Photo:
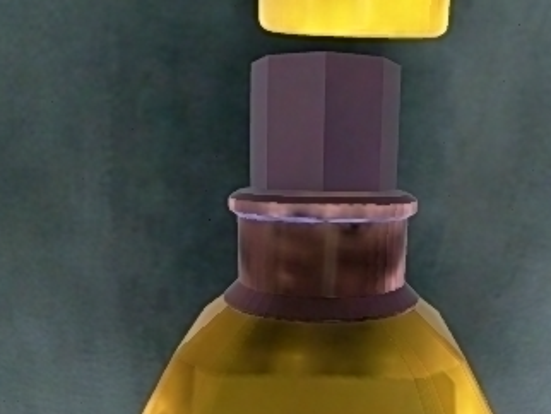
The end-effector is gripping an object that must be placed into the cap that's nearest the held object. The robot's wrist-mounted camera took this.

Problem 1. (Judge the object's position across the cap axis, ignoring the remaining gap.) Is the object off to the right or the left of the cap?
It's off to the left.

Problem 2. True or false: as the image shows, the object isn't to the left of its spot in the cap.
False

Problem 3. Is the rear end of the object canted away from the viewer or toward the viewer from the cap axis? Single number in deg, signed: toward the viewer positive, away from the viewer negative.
15

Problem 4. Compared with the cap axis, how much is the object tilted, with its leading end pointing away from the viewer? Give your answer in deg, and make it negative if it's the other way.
15

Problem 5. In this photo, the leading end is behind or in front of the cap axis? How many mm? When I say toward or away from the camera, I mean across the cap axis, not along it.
Hard to tell from this view: probably between 10.0 mm in front and 4.0 mm behind. A closer look or another angle would help.
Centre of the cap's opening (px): (353, 29)
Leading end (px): (326, 61)
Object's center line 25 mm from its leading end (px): (322, 204)
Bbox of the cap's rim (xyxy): [272, 23, 434, 37]
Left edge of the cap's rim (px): (271, 29)
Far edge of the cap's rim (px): (351, 23)
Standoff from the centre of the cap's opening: 5.8 mm
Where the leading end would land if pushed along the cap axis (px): (326, 28)
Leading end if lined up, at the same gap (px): (352, 62)
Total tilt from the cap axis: 15 degrees
